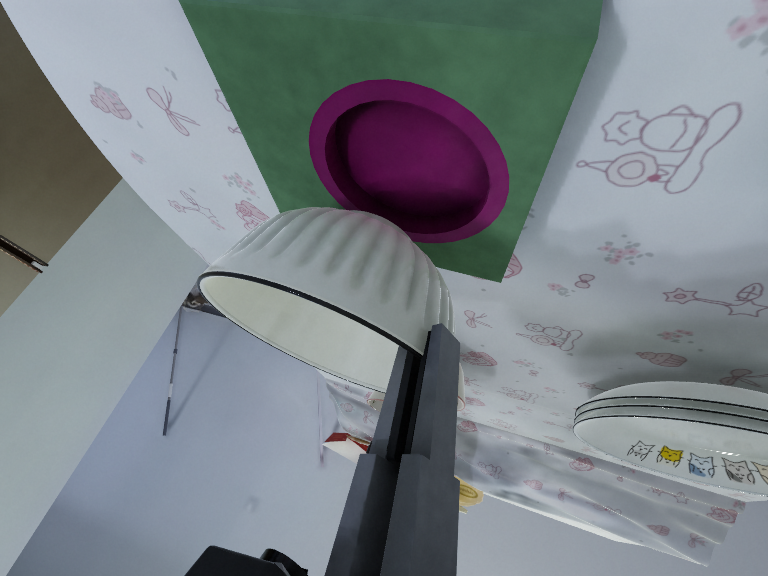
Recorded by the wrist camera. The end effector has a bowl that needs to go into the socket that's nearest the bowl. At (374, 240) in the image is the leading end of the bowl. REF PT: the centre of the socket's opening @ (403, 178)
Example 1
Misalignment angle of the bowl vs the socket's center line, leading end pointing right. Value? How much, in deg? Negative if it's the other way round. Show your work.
Leading end at (374, 240)
50 mm back along its center line: (334, 324)
If it were straight, that would be at (337, 324)
The difference has a component of 3.3 px left
At about 2.14 px/mm, that's 3.3 / 2.14 = 1.5 mm
Its back end leans asin(1.5 / 50) = 2° that way, so its leading end points right
Answer: 2
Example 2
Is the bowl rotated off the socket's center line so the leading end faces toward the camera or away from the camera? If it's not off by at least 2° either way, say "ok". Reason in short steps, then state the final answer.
Leading end at (374, 240)
50 mm back along its center line: (334, 324)
If it were straight, that would be at (337, 324)
The difference has a component of 1.5 px away from the camera
At about 0.68 px/mm, that's 1.5 / 0.68 = 2.2 mm
Its back end leans asin(2.2 / 50) = 3° that way, so its leading end points toward the camera
Answer: Toward
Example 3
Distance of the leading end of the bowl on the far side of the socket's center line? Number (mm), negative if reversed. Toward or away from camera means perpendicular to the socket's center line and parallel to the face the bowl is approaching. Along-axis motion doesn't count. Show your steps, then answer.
Leading end at (374, 240), socket at (403, 178)
Gap along the axis ≈ 16.5 mm
Pushed straight in, it lands at (384, 216)
Its miss has a component of 42.0 px away from the camera
Scale that way ≈ 1.28 px/mm
Offset = 42.0 / 1.28 = 32.8 mm
Answer: 32.8
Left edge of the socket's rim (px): (325, 143)
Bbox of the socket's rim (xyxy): [325, 100, 489, 233]
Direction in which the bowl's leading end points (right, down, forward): [0.36, -0.84, 0.40]
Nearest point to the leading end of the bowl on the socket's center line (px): (392, 205)
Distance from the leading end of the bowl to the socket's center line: 32.9 mm
